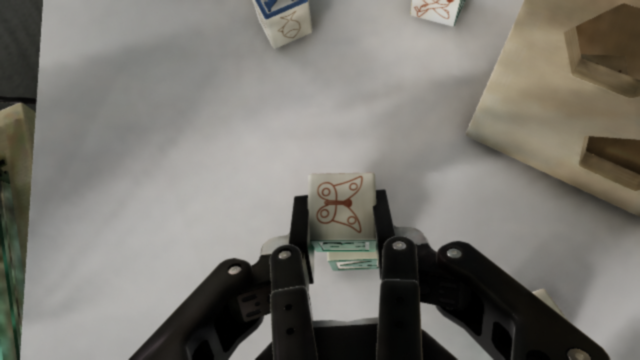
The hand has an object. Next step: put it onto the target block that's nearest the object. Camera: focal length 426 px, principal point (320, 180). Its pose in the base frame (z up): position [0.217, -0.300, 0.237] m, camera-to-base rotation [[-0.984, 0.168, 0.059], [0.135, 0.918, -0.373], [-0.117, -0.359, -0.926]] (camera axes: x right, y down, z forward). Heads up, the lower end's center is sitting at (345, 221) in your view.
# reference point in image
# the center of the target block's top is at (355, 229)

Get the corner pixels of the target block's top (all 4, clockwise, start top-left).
(324, 201), (383, 197), (388, 258), (326, 261)
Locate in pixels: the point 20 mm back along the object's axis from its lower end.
(343, 211)
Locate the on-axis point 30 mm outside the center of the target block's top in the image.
(352, 211)
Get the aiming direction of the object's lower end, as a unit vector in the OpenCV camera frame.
[0.10, 0.33, 0.94]
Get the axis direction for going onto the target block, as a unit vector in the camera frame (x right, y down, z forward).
[0.12, 0.36, 0.93]
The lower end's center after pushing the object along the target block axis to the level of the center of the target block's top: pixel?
(345, 222)
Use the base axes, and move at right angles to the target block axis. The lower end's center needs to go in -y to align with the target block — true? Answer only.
No
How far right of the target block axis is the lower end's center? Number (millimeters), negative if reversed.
-4
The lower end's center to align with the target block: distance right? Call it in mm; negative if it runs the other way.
+4
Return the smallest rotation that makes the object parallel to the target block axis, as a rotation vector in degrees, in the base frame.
[2, 1, 0]
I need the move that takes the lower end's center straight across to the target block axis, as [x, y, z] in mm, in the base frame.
[-4.4, 4.3, 0.0]
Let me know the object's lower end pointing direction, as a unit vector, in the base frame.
[0.01, -0.04, -1.00]
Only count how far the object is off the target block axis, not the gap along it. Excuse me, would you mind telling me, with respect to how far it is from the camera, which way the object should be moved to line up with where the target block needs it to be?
Nearer the camera
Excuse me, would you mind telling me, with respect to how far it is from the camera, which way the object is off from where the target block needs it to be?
Too far from the camera
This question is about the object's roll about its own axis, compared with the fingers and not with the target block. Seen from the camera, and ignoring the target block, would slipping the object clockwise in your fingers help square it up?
No
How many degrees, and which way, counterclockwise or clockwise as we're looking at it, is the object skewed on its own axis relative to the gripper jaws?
4 degrees clockwise
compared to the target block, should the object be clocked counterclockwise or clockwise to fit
counterclockwise
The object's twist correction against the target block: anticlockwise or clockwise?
The twist correction is anticlockwise.
